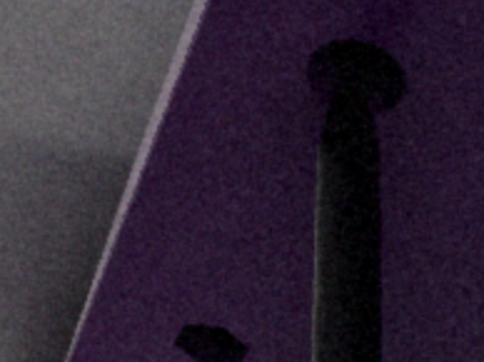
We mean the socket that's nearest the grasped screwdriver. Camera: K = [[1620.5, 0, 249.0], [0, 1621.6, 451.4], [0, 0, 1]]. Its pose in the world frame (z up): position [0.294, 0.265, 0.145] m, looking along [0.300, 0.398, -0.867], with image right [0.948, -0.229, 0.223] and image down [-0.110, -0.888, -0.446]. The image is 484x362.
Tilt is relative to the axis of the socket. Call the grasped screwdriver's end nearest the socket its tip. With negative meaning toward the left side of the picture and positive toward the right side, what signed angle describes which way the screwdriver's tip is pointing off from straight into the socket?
-10°
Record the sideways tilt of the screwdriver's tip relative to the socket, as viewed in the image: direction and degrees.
Left, 10°
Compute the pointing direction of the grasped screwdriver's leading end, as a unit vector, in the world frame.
[0.31, 0.94, -0.14]
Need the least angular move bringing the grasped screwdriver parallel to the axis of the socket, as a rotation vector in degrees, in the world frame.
[7, -4, -9]
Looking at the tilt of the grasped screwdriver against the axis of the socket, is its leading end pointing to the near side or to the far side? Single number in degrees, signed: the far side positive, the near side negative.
7
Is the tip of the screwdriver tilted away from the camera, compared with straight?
Yes
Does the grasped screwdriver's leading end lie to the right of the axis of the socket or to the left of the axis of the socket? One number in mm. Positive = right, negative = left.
-0.3
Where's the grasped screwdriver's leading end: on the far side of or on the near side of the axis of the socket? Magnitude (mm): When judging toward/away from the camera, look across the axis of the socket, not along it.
0.2 mm to the far side
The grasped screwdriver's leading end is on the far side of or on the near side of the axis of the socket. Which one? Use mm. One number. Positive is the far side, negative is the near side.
0.2
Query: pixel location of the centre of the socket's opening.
(356, 78)
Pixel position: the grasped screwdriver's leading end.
(349, 87)
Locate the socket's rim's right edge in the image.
(406, 92)
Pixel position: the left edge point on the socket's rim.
(306, 64)
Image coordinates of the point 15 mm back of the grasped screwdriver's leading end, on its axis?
(348, 249)
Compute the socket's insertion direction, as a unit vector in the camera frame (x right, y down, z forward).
[0.23, -0.84, 0.49]
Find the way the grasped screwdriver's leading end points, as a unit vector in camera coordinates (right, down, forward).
[0.04, -0.80, 0.59]
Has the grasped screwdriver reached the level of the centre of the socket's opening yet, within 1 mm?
yes
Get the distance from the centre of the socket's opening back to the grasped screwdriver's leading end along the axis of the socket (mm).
0.7
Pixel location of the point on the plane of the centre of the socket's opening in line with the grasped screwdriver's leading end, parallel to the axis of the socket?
(351, 79)
